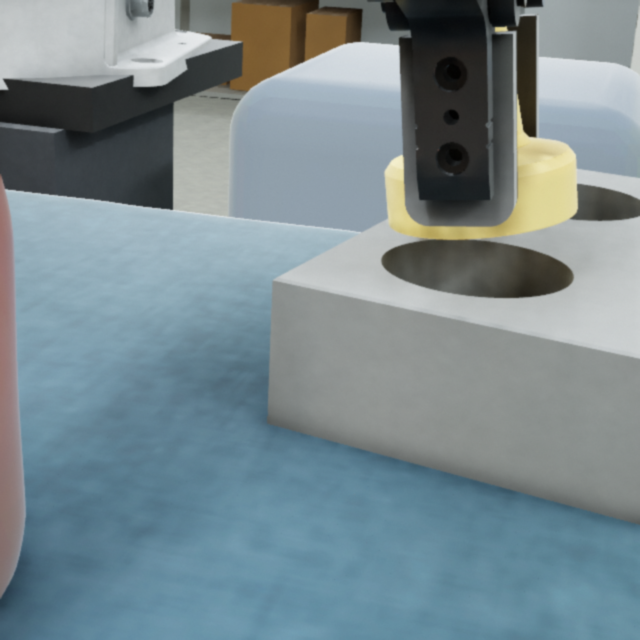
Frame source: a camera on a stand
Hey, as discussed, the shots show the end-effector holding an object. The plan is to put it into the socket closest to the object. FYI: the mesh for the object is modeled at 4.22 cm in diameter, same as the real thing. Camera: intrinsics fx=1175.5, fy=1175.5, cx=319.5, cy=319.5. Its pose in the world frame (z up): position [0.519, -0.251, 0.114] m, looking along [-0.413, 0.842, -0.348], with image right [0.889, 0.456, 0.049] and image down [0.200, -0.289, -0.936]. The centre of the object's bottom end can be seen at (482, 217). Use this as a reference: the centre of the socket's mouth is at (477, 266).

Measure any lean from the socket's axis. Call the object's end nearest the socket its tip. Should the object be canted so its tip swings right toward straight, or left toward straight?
Left
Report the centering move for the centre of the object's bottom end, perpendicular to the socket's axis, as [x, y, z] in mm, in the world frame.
[-0.1, -0.4, 0.0]
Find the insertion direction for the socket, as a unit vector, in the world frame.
[0.00, 0.00, -1.00]
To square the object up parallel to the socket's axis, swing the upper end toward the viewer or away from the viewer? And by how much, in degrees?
1.9 degrees toward
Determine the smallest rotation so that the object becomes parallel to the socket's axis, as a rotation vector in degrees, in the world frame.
[-2, 11, 0]
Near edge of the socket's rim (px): (473, 297)
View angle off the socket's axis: 72.8 degrees
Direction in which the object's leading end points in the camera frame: [0.13, 0.95, 0.29]
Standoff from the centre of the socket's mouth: 11.3 mm
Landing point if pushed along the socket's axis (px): (477, 266)
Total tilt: 11.0 degrees
